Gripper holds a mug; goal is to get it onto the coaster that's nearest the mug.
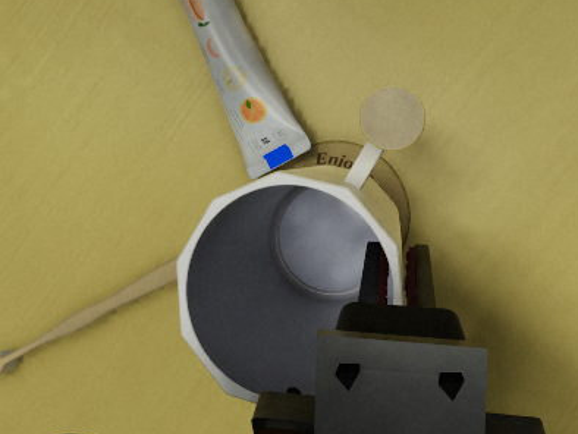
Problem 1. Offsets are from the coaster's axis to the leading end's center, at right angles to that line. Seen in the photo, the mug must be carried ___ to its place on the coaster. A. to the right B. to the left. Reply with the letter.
B
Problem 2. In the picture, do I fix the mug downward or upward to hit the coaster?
Fix it upward in the picture.
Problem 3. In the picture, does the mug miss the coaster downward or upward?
It misses downward in the picture.
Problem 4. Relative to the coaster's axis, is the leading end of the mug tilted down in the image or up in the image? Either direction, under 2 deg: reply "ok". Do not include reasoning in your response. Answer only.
ok
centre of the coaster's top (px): (334, 215)
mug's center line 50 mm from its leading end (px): (316, 254)
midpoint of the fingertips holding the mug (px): (397, 261)
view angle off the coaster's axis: 13 deg
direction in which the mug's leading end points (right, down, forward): [0.11, 0.06, 0.99]
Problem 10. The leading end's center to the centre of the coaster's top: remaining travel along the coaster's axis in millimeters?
Can't tell exactly when looking along the axis: roughly 2 to 31 mm. A look from the side would settle it.
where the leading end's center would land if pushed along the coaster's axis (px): (338, 227)
